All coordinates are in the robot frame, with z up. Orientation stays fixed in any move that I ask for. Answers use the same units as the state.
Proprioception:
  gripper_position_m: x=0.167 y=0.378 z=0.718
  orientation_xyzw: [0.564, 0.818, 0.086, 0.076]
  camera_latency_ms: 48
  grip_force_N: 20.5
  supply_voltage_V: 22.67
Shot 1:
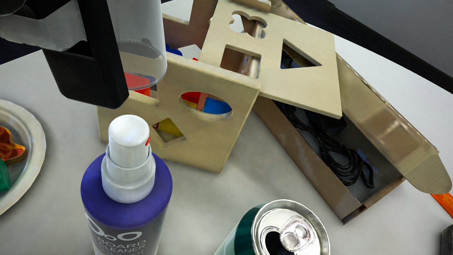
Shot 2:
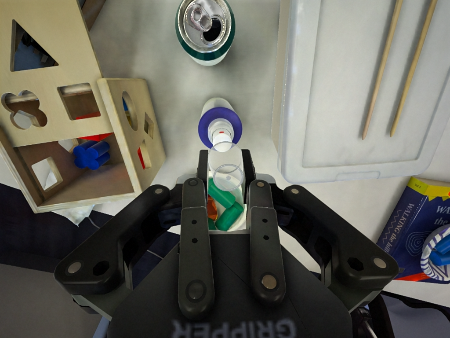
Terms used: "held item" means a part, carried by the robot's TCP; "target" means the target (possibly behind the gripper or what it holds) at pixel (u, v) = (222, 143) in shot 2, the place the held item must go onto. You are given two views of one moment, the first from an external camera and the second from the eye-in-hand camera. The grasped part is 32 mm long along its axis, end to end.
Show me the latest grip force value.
20.5 N
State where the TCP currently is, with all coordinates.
x=0.167 y=0.378 z=0.718
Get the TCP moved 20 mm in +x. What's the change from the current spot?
x=0.020 y=0.000 z=0.000
